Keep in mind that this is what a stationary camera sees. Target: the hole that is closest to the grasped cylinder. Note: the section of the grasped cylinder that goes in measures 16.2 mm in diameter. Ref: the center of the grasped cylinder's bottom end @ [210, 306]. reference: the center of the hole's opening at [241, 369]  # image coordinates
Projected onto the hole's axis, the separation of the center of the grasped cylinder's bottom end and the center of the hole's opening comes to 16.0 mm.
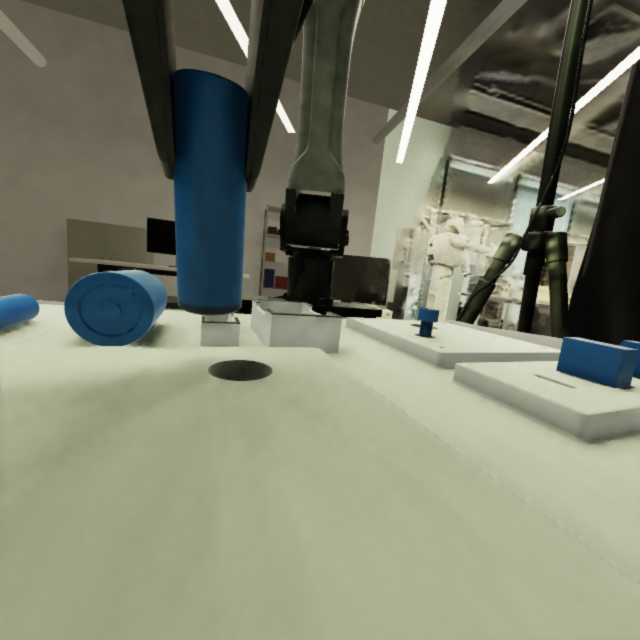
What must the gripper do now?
Swing the grasped cylinder's back end 10 deg away from the camera, pivoting on its lower end. Move the grasped cylinder 0.009 m right and 0.005 m toward the camera. Then push it straight in.

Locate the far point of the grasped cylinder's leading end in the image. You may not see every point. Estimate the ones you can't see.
[212, 298]

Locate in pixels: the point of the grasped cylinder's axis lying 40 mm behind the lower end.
[212, 138]

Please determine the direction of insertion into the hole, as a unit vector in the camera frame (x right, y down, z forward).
[-0.10, 0.98, 0.15]

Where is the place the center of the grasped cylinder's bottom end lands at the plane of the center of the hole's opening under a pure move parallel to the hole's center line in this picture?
[208, 362]

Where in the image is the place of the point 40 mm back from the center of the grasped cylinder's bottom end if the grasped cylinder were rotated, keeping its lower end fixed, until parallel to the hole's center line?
[218, 148]
